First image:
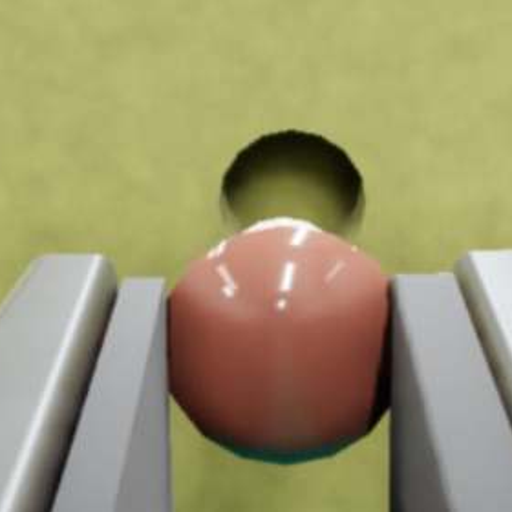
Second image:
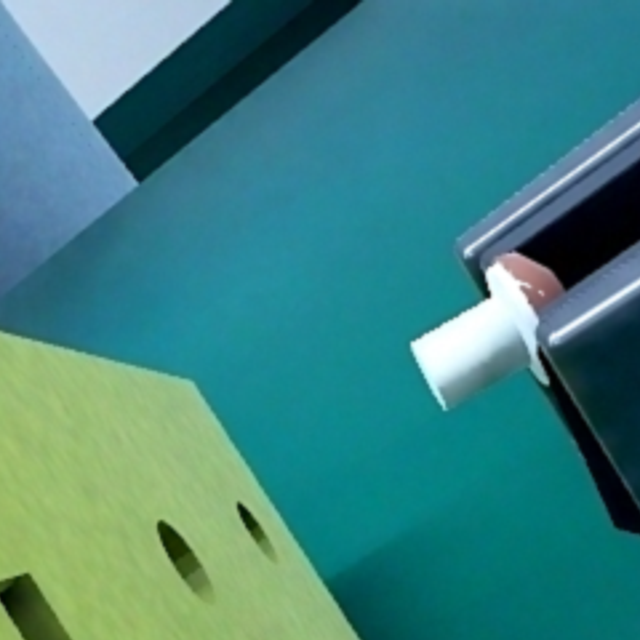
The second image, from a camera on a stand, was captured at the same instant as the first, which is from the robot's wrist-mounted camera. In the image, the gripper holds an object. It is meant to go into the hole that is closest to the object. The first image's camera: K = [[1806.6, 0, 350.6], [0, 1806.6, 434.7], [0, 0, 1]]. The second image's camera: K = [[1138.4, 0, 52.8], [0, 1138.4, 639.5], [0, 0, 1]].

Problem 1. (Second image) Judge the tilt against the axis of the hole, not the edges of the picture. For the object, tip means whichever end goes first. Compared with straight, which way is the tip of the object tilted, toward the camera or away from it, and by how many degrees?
Toward the camera, 3°

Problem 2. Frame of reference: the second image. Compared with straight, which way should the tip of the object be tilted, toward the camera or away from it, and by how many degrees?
Away from the camera, 3°

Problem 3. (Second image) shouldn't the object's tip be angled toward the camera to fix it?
no

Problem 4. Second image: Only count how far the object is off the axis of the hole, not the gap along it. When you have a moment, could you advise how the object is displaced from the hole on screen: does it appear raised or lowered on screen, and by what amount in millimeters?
Raised, 2 mm

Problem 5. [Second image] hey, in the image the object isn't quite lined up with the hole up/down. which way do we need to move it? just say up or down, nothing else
down

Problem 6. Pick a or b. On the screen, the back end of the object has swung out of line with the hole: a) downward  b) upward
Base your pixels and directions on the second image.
a

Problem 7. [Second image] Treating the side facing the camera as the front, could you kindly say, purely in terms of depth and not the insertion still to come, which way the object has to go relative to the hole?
Toward the back

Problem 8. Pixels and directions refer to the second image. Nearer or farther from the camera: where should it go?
farther

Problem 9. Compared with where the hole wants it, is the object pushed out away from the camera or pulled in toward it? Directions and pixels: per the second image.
Pulled in
